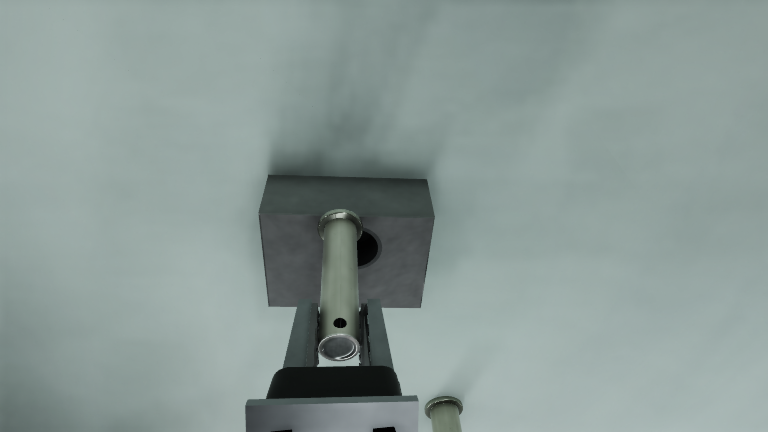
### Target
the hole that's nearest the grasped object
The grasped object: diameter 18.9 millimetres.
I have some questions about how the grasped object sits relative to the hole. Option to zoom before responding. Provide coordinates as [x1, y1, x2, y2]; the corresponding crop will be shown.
[210, 130, 440, 360]
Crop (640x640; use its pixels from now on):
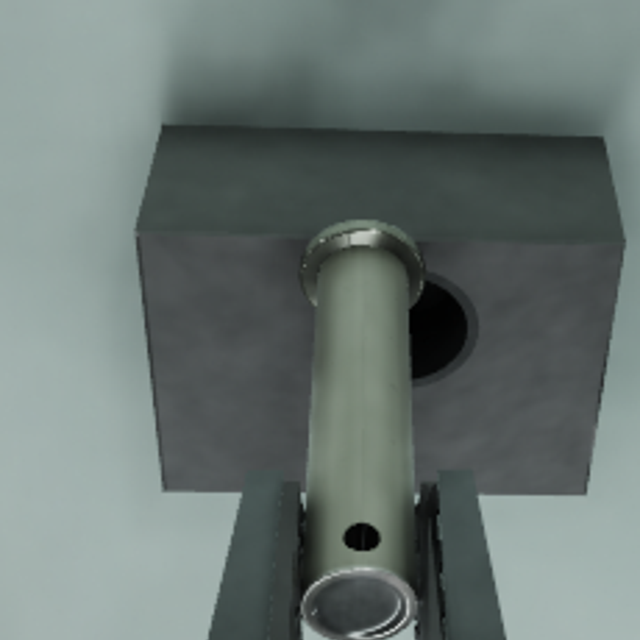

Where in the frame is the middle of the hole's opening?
(398, 329)

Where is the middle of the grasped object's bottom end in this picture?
(362, 268)

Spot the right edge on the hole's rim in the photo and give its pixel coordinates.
(467, 331)

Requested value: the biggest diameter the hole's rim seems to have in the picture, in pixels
138

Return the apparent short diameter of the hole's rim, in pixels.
105

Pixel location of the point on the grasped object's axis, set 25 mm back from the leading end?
(361, 380)

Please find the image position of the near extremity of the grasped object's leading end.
(363, 217)

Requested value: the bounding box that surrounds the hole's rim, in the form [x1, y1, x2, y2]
[329, 275, 467, 380]

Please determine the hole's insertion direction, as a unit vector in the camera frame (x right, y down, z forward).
[-0.05, -0.60, 0.80]

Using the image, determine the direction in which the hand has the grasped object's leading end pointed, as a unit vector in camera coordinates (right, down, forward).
[-0.07, -0.60, 0.80]

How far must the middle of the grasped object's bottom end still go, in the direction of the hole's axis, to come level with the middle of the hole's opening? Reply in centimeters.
0.0 cm

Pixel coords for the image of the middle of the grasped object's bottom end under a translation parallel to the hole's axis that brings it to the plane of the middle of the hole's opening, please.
(362, 267)

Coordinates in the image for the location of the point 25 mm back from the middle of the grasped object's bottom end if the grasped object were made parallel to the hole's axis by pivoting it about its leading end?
(358, 381)

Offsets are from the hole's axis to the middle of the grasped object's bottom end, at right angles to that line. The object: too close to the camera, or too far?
Too close

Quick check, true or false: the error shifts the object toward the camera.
True

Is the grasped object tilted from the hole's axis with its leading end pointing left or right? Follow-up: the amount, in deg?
1.1 deg left

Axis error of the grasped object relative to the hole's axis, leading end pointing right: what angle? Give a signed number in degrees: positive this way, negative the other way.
-1.1
